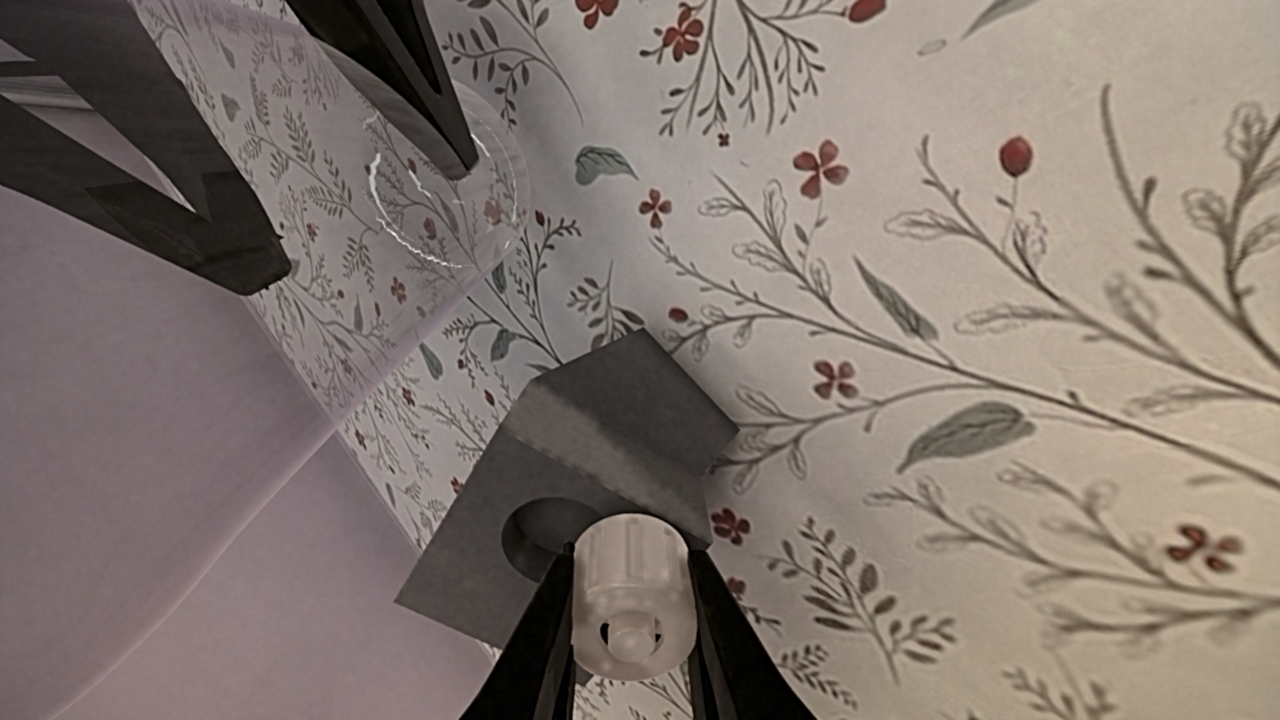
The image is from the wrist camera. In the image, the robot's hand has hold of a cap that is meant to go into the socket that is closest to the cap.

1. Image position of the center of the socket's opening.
(558, 544)
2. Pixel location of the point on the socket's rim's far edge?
(553, 587)
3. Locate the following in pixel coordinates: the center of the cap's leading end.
(630, 562)
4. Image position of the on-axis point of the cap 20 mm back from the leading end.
(631, 641)
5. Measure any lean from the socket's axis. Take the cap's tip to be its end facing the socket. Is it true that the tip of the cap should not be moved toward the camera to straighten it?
No
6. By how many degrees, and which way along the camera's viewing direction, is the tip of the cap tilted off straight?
2° away from the camera
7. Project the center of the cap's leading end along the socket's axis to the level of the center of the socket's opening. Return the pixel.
(631, 543)
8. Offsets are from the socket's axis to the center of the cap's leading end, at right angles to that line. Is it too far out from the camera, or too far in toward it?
Too far in toward the camera, 3 mm.
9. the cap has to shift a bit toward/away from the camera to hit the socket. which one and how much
away, 3 mm
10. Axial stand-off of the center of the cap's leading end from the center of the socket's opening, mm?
6 mm
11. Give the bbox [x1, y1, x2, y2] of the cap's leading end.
[570, 513, 688, 607]
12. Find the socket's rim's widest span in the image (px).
114 px
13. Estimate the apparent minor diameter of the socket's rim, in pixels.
89 px
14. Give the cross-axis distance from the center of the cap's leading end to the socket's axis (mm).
18 mm
